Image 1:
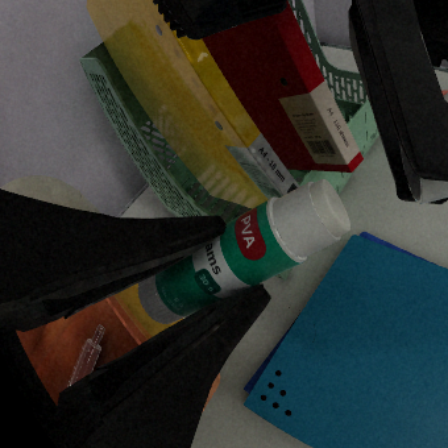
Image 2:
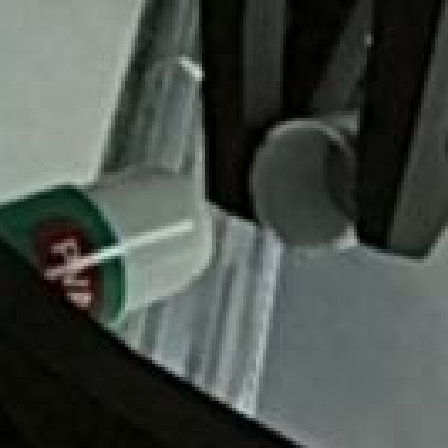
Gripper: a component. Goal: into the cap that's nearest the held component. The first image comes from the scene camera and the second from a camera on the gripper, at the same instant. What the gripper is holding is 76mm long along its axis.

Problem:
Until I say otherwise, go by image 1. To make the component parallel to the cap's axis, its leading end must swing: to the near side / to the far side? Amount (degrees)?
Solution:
far side, 8 degrees

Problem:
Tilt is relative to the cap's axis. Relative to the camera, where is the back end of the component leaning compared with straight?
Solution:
Away from the camera

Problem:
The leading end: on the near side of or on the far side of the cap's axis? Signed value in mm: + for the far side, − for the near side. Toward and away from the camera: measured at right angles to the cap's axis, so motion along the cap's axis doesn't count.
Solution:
5.9

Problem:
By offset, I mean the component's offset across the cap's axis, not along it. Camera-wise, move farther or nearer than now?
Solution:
Nearer

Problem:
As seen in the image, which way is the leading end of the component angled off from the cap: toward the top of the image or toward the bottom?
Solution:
top

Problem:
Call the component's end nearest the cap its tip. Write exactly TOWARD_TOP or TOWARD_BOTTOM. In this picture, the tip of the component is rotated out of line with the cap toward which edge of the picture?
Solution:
TOWARD_TOP

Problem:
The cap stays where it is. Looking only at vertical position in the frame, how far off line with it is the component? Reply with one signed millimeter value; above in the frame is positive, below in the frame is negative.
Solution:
-5.0 mm

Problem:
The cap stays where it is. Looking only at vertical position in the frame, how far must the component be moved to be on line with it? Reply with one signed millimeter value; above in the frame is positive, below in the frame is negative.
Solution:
+5.0 mm
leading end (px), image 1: (337, 204)
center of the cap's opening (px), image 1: (410, 166)
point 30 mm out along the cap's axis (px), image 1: (293, 194)
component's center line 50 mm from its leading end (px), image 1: (203, 274)
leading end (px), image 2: (176, 221)
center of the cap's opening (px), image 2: (305, 187)
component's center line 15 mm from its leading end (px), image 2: (86, 255)
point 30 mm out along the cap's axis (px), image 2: (172, 217)
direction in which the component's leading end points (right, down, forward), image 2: [0.83, -0.23, 0.51]
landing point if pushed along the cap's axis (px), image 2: (263, 202)
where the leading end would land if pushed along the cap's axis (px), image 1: (410, 186)
